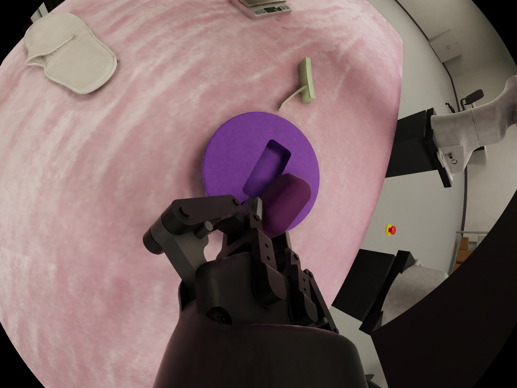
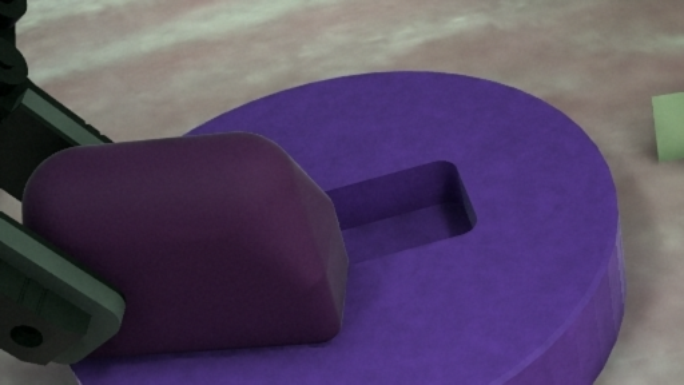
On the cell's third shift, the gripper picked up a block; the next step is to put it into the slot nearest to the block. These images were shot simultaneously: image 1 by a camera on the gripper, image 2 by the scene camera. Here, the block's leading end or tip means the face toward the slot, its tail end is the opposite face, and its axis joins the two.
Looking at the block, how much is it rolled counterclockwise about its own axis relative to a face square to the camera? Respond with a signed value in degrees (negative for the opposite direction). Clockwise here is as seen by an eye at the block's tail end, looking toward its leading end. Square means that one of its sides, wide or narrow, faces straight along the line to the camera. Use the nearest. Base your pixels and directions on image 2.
-25

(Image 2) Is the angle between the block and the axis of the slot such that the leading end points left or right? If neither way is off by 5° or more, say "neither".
neither

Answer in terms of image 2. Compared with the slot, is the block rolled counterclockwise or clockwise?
Clockwise

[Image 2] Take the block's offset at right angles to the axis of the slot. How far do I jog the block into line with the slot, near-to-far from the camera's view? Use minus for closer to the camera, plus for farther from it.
+13.5 mm

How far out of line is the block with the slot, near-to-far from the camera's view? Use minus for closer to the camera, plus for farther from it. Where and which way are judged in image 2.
-13.5 mm

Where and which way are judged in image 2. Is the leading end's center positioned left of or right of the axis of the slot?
Left

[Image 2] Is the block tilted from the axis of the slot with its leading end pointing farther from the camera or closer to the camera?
Farther

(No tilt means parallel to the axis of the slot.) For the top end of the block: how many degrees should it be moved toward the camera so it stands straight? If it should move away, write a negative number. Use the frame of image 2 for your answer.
-3°
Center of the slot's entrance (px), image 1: (268, 170)
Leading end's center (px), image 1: (269, 205)
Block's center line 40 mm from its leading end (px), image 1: (292, 205)
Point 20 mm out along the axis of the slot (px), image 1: (277, 166)
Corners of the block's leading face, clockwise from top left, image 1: (280, 173), (296, 192), (258, 240), (238, 220)
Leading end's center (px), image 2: (201, 305)
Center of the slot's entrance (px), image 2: (328, 229)
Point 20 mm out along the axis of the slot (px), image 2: (308, 159)
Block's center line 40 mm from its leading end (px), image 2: (147, 165)
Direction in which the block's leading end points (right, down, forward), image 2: [0.19, 0.74, 0.64]
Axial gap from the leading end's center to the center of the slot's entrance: 2.1 mm
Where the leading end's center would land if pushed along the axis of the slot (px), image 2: (204, 312)
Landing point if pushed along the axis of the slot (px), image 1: (268, 205)
